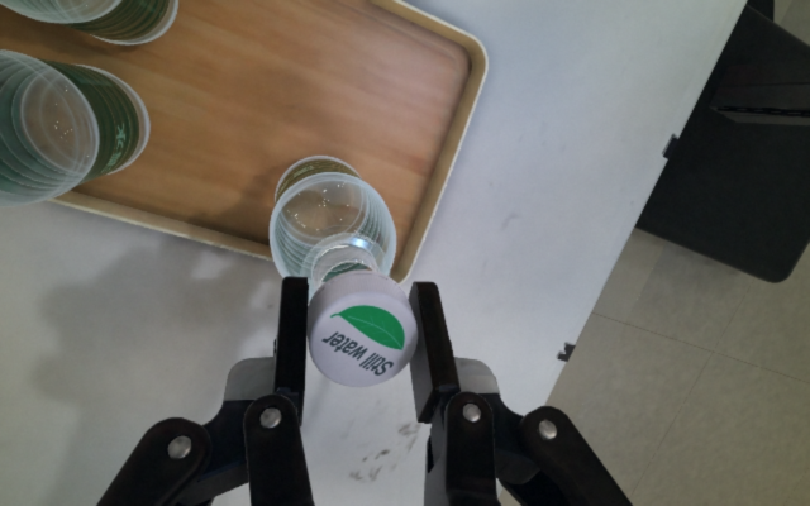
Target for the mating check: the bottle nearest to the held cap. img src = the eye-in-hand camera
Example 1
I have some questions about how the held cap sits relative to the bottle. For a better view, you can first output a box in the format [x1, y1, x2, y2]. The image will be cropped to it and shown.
[270, 230, 430, 390]
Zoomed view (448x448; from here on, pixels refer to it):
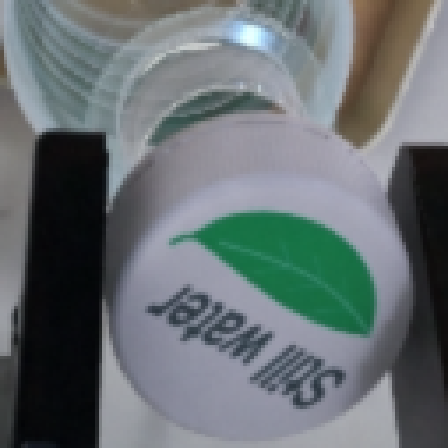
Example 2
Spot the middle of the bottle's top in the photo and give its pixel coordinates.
(226, 172)
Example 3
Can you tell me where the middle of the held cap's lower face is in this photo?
(249, 244)
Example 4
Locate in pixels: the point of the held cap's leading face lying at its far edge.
(286, 361)
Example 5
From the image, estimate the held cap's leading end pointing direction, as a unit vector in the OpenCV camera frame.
[-0.20, -0.35, 0.91]
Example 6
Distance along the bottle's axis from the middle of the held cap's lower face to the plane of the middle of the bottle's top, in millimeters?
21.8 mm
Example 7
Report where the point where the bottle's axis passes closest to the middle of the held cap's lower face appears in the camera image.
(249, 244)
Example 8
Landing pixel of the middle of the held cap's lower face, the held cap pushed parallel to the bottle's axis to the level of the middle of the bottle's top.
(226, 172)
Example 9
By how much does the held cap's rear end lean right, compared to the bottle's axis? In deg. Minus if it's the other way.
-2
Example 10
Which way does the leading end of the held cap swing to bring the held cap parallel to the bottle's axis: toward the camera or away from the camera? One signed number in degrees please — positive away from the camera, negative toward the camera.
3
